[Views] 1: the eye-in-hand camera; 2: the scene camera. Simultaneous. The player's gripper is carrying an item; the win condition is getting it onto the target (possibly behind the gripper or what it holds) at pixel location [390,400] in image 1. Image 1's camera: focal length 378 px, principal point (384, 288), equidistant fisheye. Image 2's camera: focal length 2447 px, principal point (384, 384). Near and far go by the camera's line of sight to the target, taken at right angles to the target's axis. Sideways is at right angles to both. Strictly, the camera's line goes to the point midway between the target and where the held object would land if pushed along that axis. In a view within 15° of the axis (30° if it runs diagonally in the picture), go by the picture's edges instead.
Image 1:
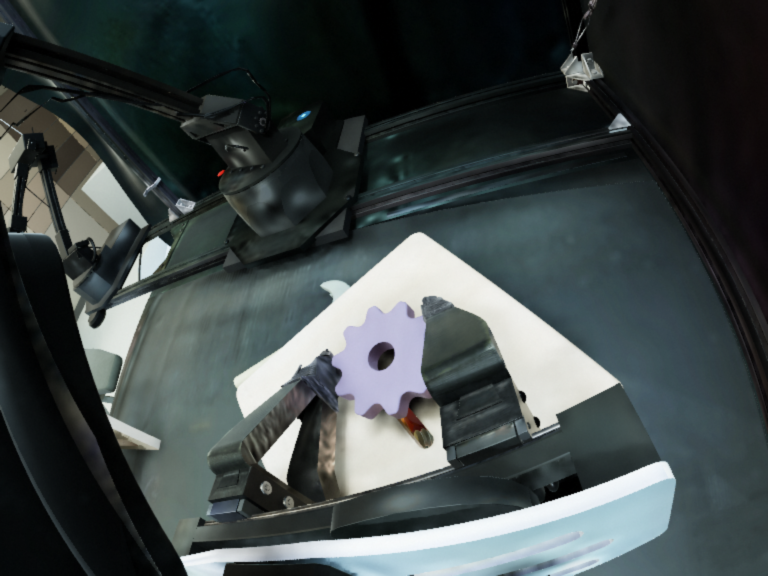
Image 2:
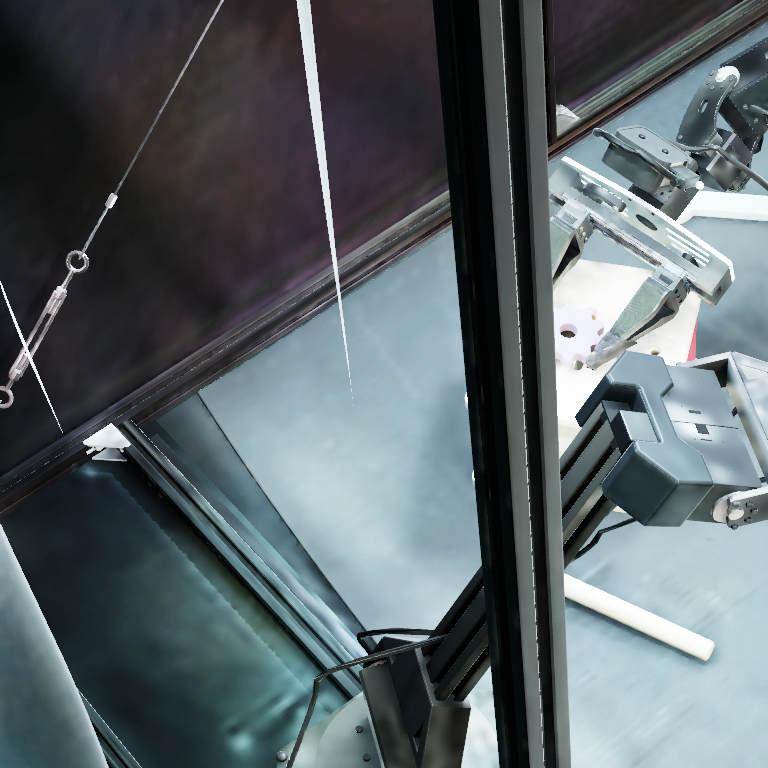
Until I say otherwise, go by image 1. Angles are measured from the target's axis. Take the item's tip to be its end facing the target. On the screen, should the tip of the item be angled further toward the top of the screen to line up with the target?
No
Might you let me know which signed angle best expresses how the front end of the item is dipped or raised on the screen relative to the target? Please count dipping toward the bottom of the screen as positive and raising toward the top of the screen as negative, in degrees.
-6°
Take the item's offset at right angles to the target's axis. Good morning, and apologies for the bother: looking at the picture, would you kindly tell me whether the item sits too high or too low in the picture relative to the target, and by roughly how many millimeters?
Too high, by 12.6 mm
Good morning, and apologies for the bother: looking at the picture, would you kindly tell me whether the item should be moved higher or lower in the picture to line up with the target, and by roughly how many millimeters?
Lower, by 12.6 mm
